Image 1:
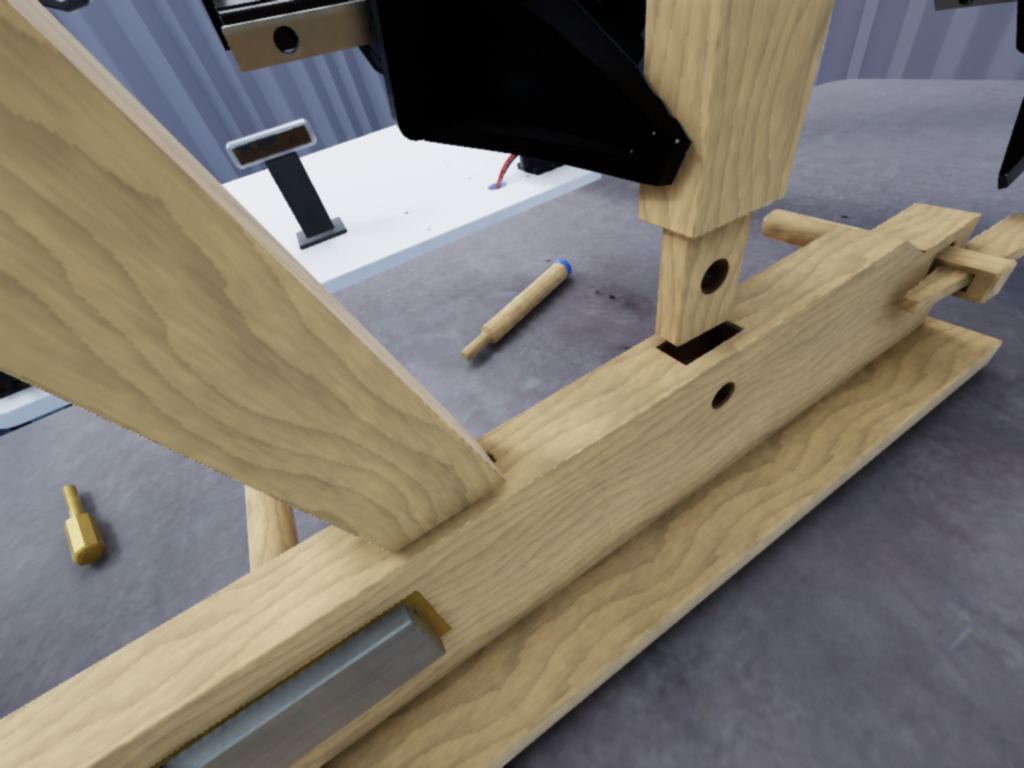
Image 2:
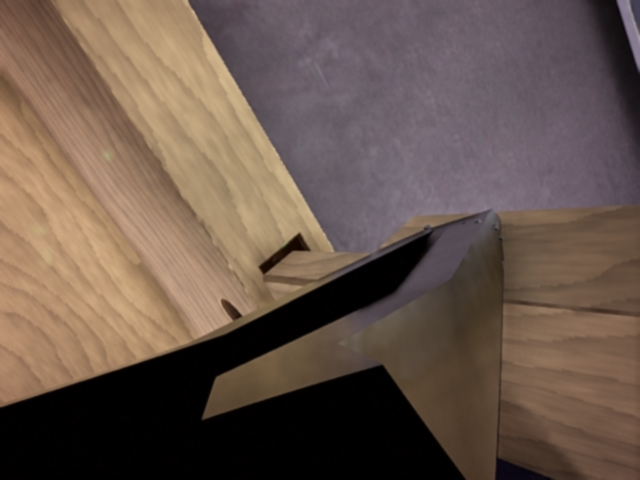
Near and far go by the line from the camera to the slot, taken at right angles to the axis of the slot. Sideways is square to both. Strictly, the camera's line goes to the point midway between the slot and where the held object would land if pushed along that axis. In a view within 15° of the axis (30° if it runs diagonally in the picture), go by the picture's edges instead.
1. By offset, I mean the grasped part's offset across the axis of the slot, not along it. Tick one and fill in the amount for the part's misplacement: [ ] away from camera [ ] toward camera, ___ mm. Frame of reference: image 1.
Away from camera, 2 mm

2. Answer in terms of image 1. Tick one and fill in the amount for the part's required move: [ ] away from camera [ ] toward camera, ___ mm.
Toward camera, 2 mm

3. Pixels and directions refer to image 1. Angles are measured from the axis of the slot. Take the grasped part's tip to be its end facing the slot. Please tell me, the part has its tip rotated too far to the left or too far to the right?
Too far to the left.

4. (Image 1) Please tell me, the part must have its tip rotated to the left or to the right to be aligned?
To the right.

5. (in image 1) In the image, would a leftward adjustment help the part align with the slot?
No
